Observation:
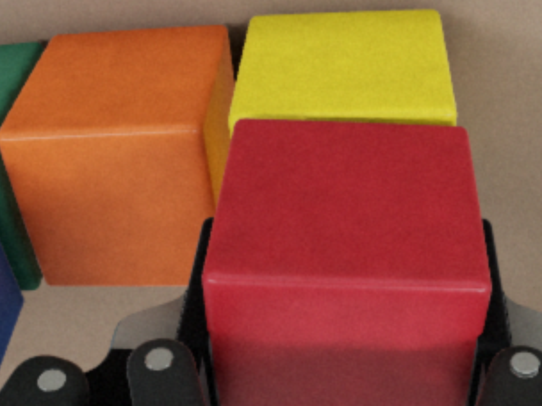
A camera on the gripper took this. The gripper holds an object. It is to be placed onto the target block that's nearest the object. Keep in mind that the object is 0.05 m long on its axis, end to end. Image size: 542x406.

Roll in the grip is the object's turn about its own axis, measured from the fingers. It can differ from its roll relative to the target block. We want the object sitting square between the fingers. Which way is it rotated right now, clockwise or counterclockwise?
Right now it's rotated clockwise, by 2°.

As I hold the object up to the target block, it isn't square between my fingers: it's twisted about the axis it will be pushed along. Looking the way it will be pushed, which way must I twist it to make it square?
Counterclockwise

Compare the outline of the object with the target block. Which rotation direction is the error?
Clockwise

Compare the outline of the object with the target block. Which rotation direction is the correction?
Counterclockwise

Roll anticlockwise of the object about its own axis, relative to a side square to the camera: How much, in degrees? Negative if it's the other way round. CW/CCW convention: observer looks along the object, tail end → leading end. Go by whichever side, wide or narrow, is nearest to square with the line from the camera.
-1

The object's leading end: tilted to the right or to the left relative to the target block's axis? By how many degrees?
Right, 1°

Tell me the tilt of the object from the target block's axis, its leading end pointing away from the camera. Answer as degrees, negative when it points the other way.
0
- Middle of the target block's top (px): [346, 204]
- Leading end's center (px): [347, 208]
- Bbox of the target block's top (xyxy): [226, 111, 457, 283]
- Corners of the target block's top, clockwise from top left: [226, 118], [457, 111], [450, 278], [252, 283]
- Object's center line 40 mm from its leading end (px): [343, 339]
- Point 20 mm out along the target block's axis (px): [345, 263]
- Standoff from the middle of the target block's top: 1.8 mm
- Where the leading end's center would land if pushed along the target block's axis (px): [347, 203]
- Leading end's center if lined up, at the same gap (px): [346, 209]
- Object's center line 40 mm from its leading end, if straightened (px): [345, 339]
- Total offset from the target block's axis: 0.4 mm
